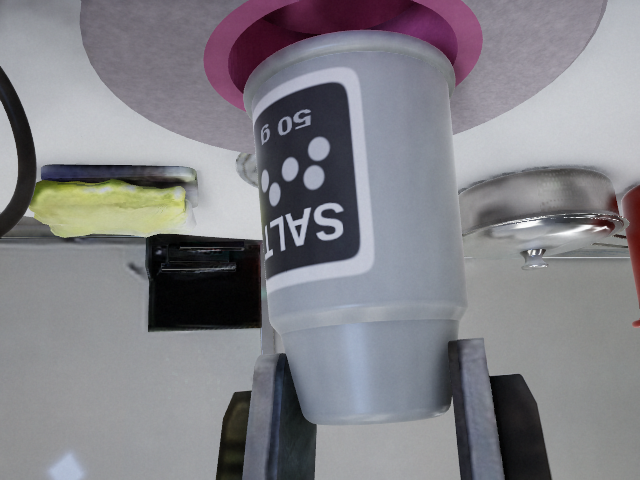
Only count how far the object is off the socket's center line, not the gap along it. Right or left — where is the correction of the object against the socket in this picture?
Left
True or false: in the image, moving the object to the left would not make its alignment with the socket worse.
True
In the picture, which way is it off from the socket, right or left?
right
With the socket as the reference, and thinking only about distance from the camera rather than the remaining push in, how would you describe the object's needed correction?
Closer to the camera
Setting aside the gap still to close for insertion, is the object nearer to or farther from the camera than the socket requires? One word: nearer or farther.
farther
